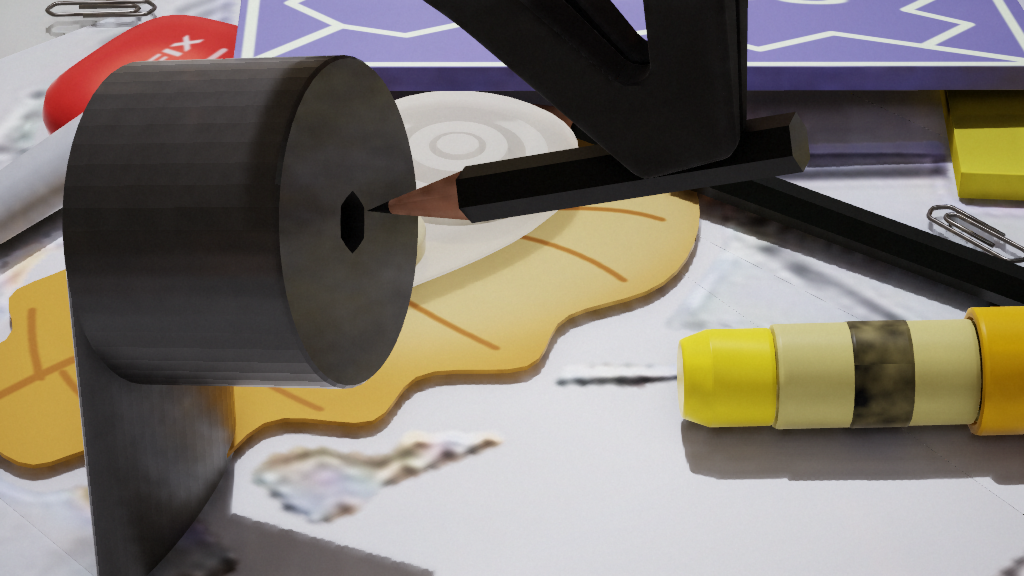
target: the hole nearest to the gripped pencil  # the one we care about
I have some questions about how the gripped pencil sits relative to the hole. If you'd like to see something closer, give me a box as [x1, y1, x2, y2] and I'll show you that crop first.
[300, 70, 620, 390]
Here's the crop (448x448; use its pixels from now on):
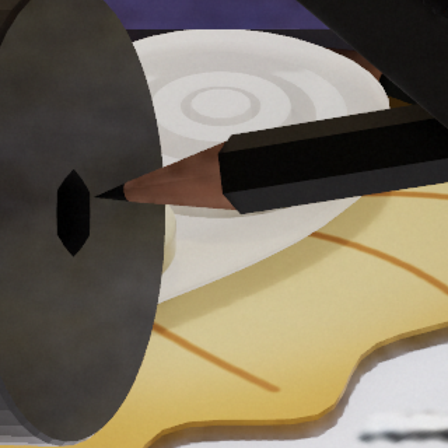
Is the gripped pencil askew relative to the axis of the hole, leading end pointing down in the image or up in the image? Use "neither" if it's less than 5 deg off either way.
Down
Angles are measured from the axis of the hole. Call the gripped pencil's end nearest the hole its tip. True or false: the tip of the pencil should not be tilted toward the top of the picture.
False
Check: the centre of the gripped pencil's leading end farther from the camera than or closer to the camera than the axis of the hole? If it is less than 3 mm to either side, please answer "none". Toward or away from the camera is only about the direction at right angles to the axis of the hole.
none
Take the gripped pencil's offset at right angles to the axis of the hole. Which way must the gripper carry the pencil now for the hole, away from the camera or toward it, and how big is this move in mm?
Away from the camera, 1.0 mm.
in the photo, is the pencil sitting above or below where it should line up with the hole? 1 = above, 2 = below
1
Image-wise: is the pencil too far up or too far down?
Too far up
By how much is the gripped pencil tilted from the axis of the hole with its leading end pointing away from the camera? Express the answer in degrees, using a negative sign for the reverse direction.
4
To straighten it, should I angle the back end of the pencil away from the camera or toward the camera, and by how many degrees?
Away from the camera, 4 degrees
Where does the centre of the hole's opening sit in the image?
(73, 213)
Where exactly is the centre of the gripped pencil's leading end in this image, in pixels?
(93, 197)
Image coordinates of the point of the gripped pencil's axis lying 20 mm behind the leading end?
(272, 168)
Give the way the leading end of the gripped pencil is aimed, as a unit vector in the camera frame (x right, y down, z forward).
[-0.90, 0.13, 0.43]
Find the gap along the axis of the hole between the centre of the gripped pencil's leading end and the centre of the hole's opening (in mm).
2.7
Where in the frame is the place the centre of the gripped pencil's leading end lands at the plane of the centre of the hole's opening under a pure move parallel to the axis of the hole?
(69, 197)
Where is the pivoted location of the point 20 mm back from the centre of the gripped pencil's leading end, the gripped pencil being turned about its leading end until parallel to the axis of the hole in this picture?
(279, 196)
